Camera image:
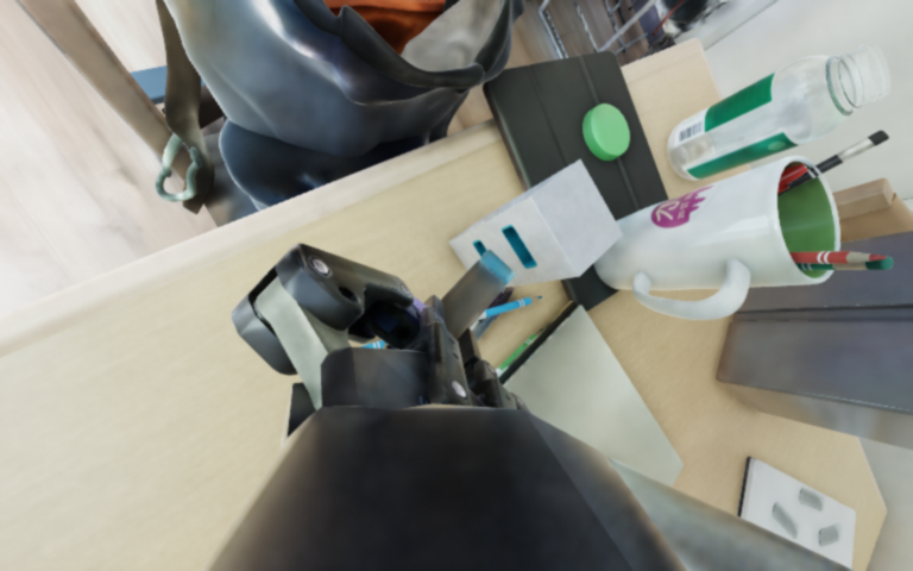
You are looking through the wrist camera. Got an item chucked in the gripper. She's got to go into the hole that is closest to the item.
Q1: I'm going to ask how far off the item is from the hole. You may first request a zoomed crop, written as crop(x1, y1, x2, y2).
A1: crop(390, 170, 550, 330)
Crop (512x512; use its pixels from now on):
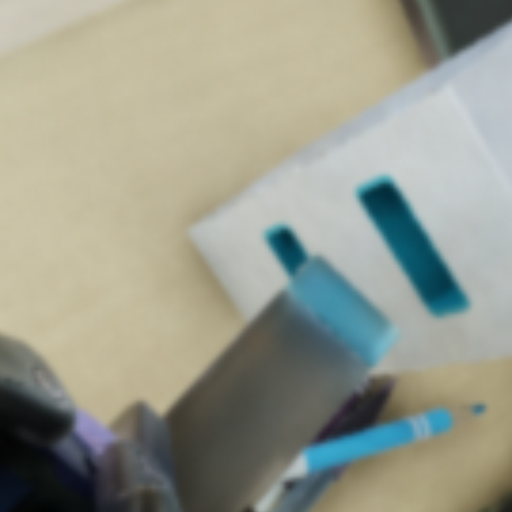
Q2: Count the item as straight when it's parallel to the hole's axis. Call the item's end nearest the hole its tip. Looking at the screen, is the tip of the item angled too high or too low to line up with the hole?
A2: Too high
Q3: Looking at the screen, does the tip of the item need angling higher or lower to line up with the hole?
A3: Lower
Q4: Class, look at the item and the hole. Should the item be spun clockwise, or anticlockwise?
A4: clockwise
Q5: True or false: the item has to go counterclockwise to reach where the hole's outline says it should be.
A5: False.
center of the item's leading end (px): x=355, y=296
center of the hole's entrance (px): x=411, y=248
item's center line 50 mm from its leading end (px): x=195, y=475
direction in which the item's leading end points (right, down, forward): [0.64, -0.68, 0.37]
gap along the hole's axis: 16.9 mm
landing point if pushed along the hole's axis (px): x=411, y=250
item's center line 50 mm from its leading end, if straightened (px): x=169, y=447
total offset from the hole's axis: 0.7 mm
